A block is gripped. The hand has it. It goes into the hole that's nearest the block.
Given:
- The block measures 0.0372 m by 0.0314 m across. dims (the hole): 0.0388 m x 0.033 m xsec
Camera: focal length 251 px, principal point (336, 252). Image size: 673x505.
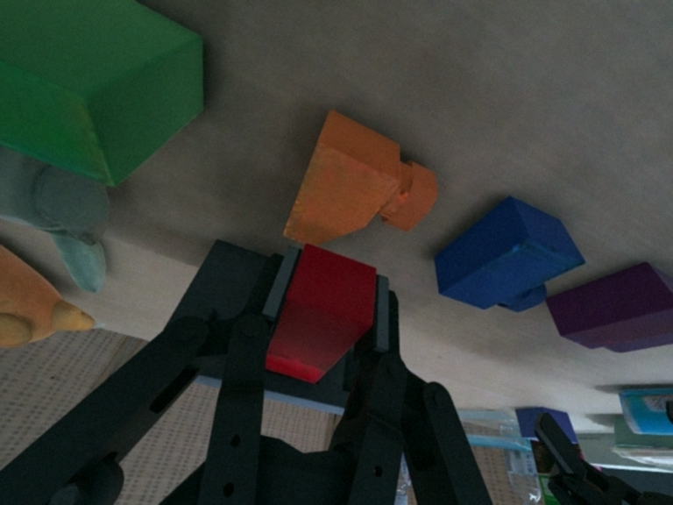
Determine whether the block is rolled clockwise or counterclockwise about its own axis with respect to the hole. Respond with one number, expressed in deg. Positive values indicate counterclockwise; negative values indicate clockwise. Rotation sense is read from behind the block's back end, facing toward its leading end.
-3
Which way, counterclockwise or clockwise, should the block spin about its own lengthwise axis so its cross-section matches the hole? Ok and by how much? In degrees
counterclockwise, 3 degrees
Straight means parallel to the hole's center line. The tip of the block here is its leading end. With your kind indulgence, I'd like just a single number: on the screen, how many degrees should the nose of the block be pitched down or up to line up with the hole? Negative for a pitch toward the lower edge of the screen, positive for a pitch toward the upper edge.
+5°
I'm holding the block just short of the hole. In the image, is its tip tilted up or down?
Down
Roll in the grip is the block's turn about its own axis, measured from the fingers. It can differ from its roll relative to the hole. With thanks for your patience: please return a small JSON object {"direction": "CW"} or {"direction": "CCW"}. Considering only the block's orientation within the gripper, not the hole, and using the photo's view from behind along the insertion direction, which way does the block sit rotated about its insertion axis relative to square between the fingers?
{"direction": "CW"}
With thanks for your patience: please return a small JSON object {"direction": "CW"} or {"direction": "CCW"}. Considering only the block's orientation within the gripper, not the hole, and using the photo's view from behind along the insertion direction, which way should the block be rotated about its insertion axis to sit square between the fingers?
{"direction": "CCW"}
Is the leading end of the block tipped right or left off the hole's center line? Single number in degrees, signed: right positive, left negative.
4
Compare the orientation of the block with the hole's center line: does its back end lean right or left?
left
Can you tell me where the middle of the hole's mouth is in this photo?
(297, 352)
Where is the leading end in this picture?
(295, 353)
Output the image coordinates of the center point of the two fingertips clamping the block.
(332, 280)
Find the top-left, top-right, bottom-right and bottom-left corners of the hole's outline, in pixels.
(277, 323), (326, 337), (318, 384), (263, 370)
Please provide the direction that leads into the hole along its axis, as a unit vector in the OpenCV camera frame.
[-0.39, 0.54, 0.75]
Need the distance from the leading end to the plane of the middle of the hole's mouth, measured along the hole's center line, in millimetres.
2.5 mm
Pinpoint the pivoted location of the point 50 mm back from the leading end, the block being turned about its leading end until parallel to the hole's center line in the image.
(319, 331)
